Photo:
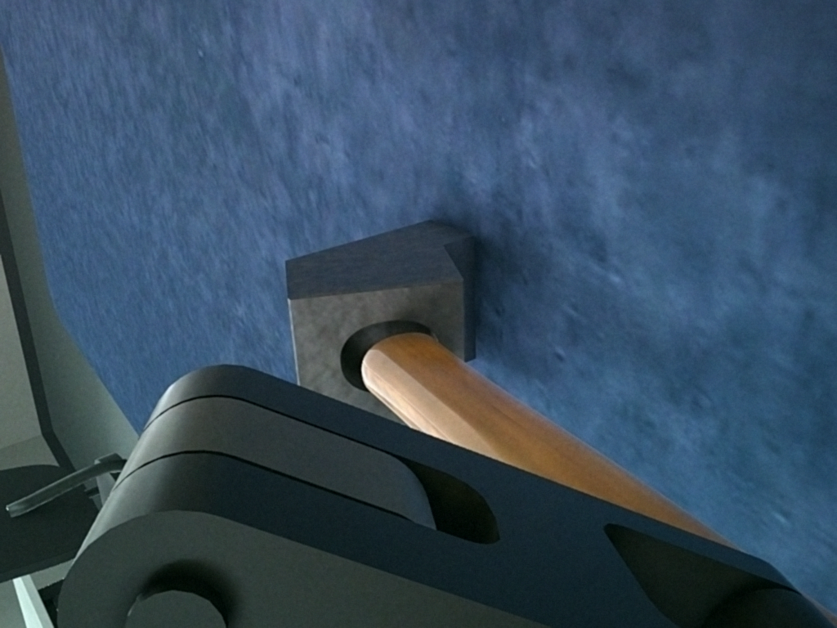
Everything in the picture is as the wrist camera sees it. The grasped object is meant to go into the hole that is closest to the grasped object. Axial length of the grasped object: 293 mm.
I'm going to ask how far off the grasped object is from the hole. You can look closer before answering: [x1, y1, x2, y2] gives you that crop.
[300, 250, 660, 610]
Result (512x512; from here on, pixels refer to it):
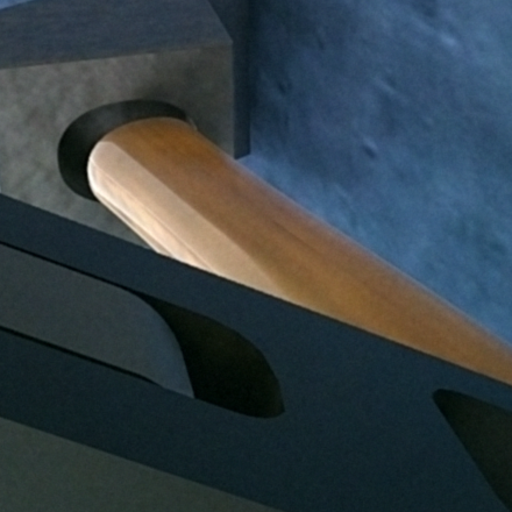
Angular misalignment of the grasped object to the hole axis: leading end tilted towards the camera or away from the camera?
away
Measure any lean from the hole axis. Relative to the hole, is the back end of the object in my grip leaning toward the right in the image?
Yes
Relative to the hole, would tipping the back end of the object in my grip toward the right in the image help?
No
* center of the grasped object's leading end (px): (144, 161)
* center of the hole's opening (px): (128, 152)
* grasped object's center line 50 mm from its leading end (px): (232, 235)
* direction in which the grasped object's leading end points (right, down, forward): [-0.34, -0.22, 0.91]
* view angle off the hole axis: 28 degrees
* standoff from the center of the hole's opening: 5 mm
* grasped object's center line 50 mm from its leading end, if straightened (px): (185, 285)
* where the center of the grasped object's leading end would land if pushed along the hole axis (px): (140, 150)
